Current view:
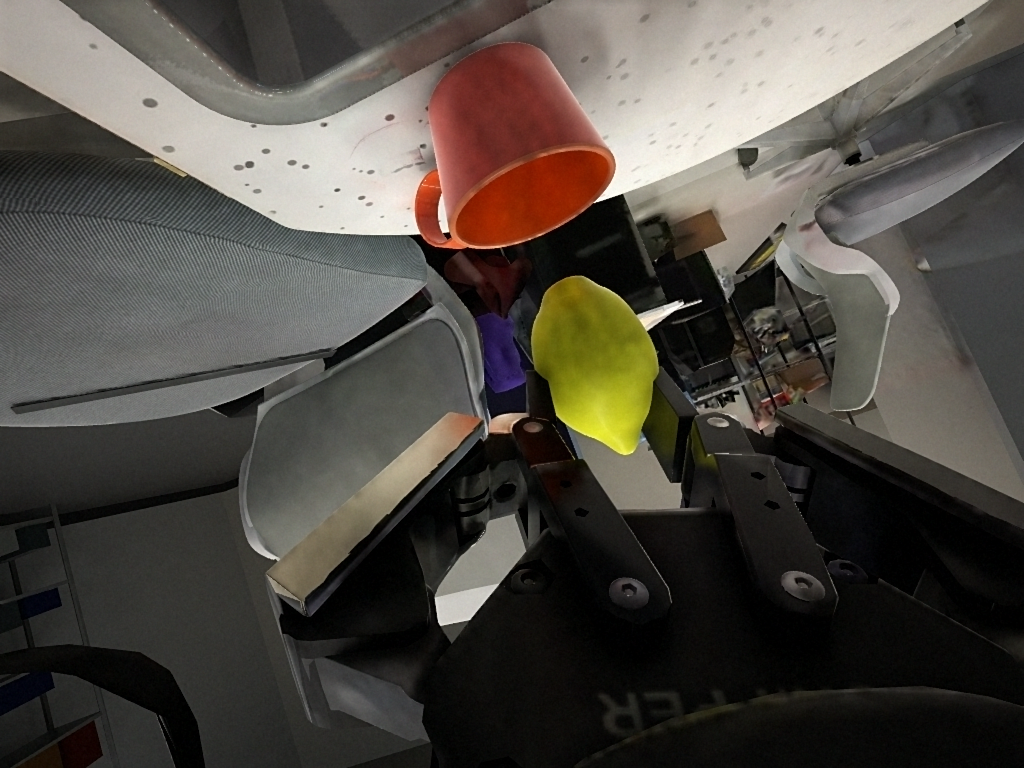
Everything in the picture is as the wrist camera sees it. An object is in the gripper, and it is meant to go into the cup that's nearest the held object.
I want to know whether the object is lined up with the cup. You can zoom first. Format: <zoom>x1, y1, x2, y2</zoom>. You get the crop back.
<zoom>310, 70, 740, 500</zoom>
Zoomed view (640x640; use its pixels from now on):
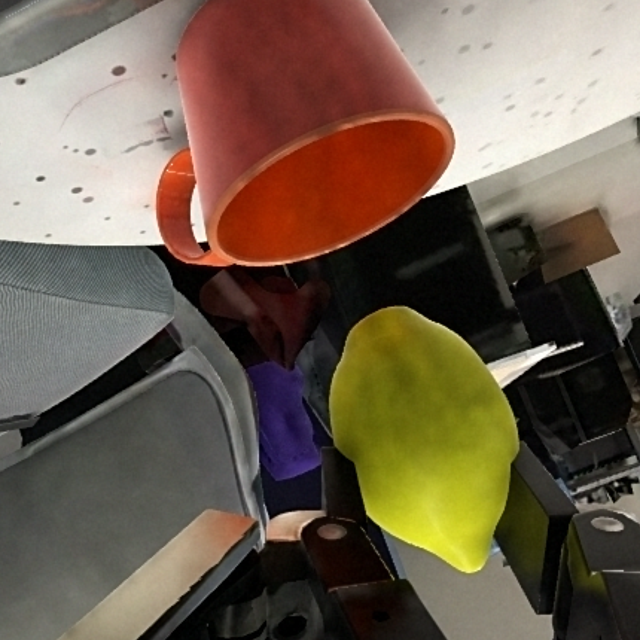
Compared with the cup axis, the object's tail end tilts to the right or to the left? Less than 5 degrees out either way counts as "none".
none
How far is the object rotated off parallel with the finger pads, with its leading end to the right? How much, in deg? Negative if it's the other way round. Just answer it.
-19
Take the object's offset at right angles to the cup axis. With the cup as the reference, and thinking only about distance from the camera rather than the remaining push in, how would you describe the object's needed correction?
Closer to the camera
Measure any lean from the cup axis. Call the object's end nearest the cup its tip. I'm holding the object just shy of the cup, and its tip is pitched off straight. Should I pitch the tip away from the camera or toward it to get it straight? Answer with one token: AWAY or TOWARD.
AWAY
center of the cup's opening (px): (331, 201)
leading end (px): (376, 312)
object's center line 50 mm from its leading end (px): (455, 523)
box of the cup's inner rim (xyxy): [217, 121, 446, 263]
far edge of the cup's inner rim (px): (348, 242)
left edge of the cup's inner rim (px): (223, 250)
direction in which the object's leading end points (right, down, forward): [-0.34, -0.94, 0.04]
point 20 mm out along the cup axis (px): (363, 282)
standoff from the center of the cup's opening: 26 mm
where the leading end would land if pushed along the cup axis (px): (335, 207)
